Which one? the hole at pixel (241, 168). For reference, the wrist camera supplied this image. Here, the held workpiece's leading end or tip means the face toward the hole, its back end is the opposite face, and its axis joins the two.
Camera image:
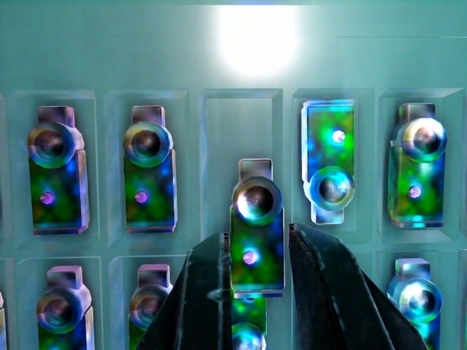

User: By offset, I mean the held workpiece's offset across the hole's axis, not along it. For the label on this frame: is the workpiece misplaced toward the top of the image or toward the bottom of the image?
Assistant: Bottom

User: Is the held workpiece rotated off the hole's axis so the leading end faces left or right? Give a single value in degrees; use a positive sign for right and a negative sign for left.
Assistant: 1

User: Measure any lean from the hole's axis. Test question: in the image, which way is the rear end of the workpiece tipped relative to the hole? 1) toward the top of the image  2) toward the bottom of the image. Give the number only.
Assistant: 1

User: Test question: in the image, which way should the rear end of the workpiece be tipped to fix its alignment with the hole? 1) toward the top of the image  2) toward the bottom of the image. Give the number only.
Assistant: 2

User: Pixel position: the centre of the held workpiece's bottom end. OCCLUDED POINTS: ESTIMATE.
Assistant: (255, 223)

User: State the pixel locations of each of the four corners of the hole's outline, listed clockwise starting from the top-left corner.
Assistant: (198, 88), (282, 88), (282, 245), (200, 246)

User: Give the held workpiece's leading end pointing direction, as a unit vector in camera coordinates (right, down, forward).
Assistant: [-0.02, -0.03, 1.00]

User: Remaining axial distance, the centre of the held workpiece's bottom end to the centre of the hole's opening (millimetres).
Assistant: Hard to tell from nearly end-on: about 0 to 9 mm. A look from the side would settle it.

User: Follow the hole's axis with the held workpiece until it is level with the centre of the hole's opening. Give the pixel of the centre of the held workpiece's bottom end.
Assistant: (254, 221)
